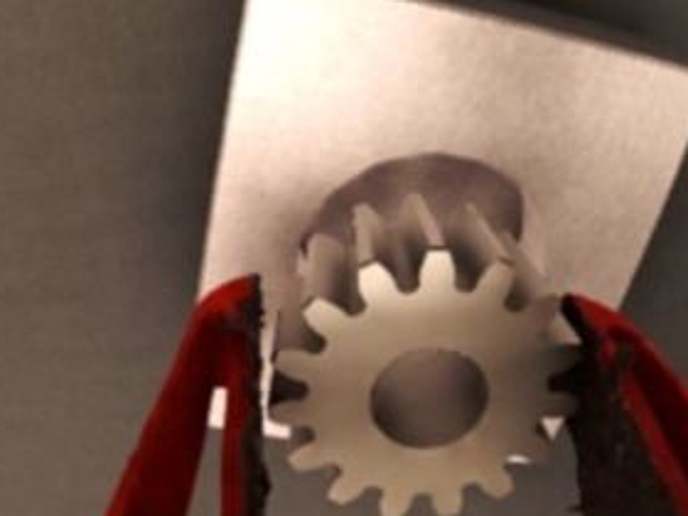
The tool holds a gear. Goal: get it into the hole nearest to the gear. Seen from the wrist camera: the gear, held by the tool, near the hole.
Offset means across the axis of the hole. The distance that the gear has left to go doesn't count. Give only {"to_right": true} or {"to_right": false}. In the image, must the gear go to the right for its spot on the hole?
{"to_right": true}
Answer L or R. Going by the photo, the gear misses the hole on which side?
L
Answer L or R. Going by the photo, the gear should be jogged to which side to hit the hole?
R
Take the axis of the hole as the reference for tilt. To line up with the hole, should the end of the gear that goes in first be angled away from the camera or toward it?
toward
